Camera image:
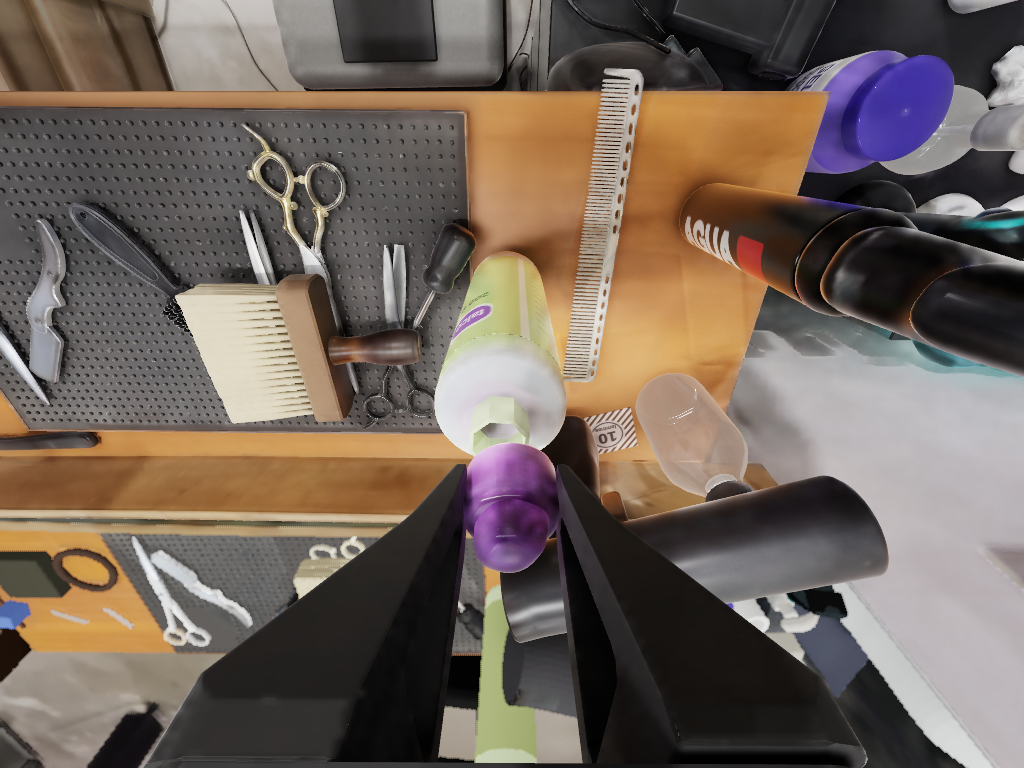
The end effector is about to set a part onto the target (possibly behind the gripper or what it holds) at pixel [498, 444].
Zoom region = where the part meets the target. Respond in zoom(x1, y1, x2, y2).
zoom(350, 360, 610, 620)
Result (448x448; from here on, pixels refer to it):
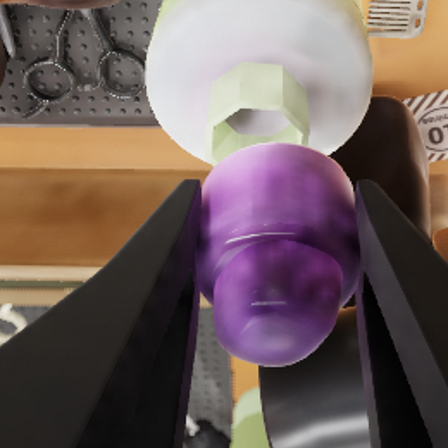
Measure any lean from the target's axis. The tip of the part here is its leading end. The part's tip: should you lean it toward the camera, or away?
away
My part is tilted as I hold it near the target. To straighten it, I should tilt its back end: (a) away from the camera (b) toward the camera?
b
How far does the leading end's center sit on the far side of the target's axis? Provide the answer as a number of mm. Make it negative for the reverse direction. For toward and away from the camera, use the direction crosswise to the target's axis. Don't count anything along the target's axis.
-1.9
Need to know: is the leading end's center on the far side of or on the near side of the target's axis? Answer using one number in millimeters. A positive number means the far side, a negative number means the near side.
-1.9
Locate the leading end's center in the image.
(277, 196)
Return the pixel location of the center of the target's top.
(256, 145)
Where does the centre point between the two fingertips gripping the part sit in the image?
(278, 207)
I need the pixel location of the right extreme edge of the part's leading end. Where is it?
(353, 197)
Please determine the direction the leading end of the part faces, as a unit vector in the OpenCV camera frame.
[-0.01, -0.55, 0.83]
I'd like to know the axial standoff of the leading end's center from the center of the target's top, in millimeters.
16.7
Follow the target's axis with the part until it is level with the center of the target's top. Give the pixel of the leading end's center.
(277, 138)
